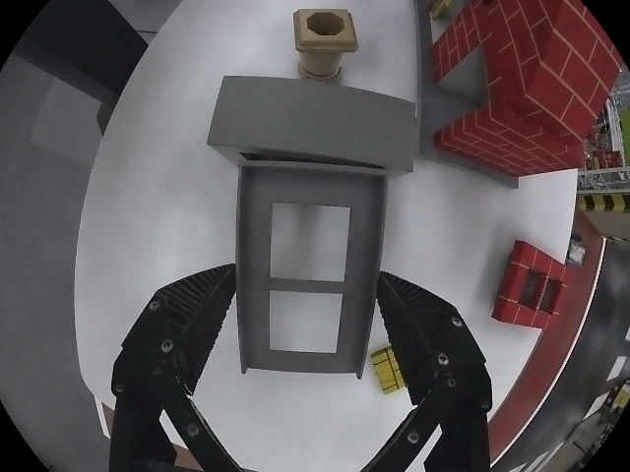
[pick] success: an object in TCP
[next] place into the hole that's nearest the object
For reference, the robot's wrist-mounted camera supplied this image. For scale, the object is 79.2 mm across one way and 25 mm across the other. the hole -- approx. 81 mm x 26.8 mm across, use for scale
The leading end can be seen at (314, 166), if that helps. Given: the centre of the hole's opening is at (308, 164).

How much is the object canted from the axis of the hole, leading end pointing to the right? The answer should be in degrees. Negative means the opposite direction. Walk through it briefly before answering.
Leading end at (314, 166)
50 mm back along its center line: (308, 254)
If it were straight, that would be at (302, 255)
The difference has a component of 6.2 px to the right
At about 1.78 px/mm, that's 6.2 / 1.78 = 3.5 mm
Its back end leans asin(3.5 / 50) = 4° that way, so its leading end points to the left
Final answer: -4
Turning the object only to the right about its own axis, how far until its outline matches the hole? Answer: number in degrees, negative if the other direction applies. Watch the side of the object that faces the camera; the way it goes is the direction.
1
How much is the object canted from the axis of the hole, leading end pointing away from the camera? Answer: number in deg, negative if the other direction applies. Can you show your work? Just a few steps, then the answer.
If it were straight, the object would be seen about 78° from end-on
It's seen about 82° from end-on
Its back end leans 82 - 78 = 4° further from the camera, so its leading end points nearer to the camera
Final answer: -4
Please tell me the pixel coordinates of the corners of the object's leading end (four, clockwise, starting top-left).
(238, 160), (389, 170), (376, 174), (249, 166)
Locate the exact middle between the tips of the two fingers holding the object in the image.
(307, 259)
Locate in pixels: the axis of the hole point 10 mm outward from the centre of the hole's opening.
(305, 180)
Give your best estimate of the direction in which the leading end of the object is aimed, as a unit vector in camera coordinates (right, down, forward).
[0.06, -0.99, -0.14]
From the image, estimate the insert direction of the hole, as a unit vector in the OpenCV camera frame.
[0.13, -0.99, -0.07]
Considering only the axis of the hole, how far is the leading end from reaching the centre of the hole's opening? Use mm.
3.8 mm
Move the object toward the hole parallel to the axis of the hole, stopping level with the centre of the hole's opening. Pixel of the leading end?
(314, 159)
